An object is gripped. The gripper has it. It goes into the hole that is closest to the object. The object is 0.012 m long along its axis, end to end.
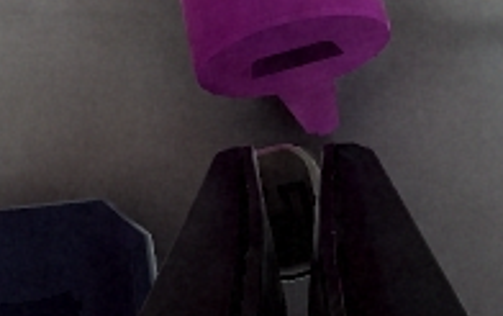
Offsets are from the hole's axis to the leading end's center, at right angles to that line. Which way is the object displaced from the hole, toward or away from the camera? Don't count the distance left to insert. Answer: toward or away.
away
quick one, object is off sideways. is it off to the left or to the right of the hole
to the left
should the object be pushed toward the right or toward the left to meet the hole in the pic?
toward the right
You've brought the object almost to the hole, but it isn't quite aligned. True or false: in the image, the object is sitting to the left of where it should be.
True
